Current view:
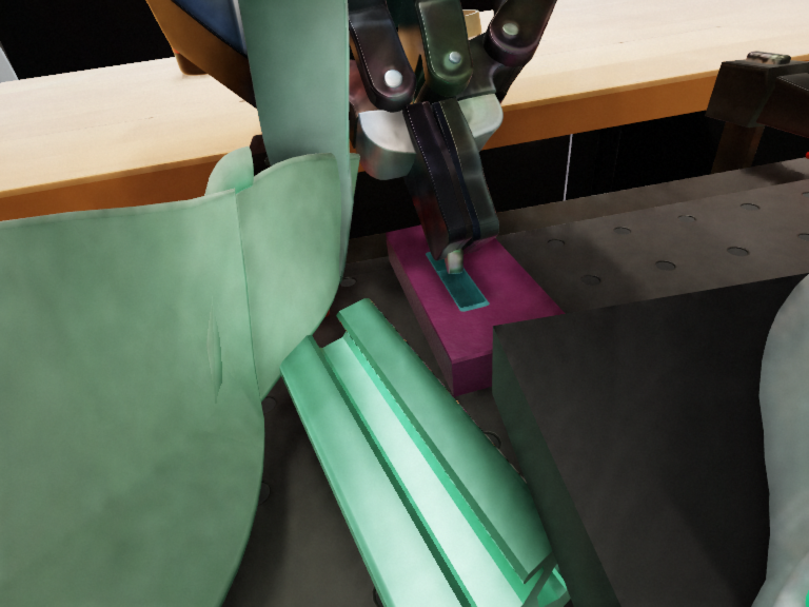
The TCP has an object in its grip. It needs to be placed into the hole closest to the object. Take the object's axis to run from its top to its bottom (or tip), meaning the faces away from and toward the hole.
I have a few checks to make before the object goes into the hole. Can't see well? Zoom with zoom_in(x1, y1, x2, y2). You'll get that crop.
zoom_in(400, 210, 530, 340)
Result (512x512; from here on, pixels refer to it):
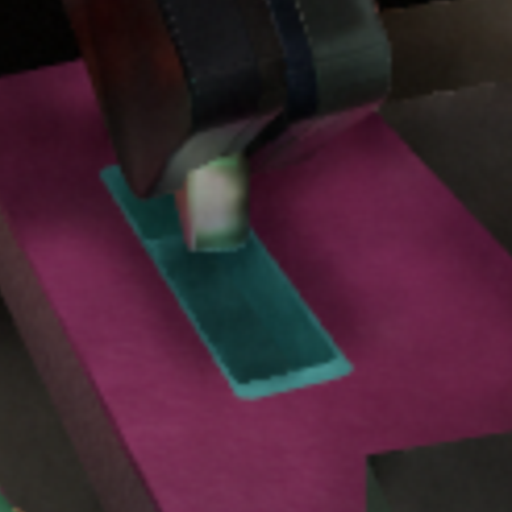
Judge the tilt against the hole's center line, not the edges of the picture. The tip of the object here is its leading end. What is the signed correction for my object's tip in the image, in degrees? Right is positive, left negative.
2.2°
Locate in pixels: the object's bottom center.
(196, 169)
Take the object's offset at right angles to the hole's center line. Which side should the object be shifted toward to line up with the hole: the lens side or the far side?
the lens side
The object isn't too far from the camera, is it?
Yes, it is.
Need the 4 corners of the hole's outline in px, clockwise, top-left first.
(107, 178), (194, 159), (340, 360), (237, 385)
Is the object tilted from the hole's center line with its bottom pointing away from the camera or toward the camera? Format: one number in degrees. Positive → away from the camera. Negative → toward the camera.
2.8
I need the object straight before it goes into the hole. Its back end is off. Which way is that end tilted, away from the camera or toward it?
Toward the camera.
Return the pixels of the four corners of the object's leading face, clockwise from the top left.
(150, 88), (202, 84), (248, 262), (188, 267)
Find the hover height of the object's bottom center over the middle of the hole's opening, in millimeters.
4 mm
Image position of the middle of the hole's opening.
(214, 262)
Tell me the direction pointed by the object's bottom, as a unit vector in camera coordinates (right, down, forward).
[0.07, 0.77, 0.63]
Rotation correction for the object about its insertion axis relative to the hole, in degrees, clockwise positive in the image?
-12.1
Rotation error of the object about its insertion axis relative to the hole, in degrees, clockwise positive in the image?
+12.1
